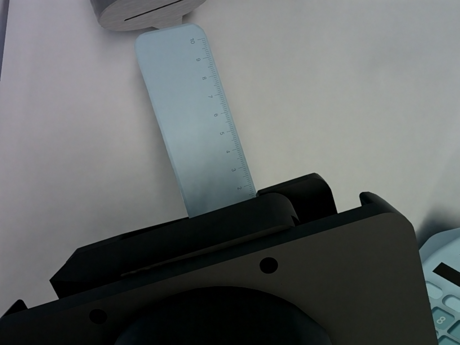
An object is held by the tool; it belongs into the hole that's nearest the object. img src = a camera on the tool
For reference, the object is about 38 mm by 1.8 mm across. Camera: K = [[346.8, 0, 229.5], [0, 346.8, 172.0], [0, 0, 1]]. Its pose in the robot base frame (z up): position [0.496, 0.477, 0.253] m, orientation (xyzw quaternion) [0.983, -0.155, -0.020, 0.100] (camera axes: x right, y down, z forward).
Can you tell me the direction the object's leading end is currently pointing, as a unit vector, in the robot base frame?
[0.00, 0.99, -0.16]
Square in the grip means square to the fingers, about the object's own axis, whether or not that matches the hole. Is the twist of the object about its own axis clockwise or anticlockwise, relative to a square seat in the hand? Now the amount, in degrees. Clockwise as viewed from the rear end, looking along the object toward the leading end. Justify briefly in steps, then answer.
Across its leading end, its midline runs from (137, 33) to (194, 21)
Square in the fingers, that would run from (139, 37) to (194, 17)
So it's rolled about 18° clockwise
Answer: 18° clockwise
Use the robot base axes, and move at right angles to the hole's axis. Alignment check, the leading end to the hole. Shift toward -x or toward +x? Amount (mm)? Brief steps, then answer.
Move to the right ≈ -1.6 mm, along [0.99, 0.00, -0.12]
Move further from the camera ≈ 11.2 mm, along [-0.12, 0.00, -0.99]
x: -1.6 × 0.99 + 11.2 × -0.12 = -2.9 mm
Answer: 2.9 mm -x
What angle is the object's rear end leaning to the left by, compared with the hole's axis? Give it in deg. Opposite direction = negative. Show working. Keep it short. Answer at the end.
Leading end at (166, 27)
50 mm back along its center line: (196, 120)
If it were straight, that would be at (198, 121)
The difference has a component of 1.5 px to the left
At about 1.9 px/mm, that's 1.5 / 1.9 = 0.8 mm
Its rear end leans asin(0.8 / 50) = 1° that way, so its leading end points to the right
Answer: +1
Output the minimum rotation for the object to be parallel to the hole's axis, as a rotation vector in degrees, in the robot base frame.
[9, 0, 0]
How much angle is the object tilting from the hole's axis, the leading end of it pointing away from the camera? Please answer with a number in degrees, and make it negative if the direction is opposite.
+9
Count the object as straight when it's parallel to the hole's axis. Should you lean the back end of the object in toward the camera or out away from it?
away
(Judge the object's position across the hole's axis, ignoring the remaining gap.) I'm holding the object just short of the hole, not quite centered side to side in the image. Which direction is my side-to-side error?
Rightward.
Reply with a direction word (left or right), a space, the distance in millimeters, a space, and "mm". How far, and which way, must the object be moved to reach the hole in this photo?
left 1.6 mm
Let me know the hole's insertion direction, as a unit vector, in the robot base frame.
[0.00, 1.00, 0.00]
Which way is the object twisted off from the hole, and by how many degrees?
Clockwise, 17°
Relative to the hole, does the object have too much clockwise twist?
Yes.
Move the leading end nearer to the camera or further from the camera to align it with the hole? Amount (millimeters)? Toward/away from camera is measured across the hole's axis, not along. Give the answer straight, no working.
11.2 mm further
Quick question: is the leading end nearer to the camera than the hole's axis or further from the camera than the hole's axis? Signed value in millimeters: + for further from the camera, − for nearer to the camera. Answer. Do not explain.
-11.2
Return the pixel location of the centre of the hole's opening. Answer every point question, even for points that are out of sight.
(156, 8)
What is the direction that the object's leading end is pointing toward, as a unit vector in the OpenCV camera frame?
[-0.31, -0.95, -0.03]
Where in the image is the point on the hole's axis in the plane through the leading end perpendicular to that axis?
(165, 33)
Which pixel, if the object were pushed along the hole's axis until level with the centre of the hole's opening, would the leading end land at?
(157, 1)
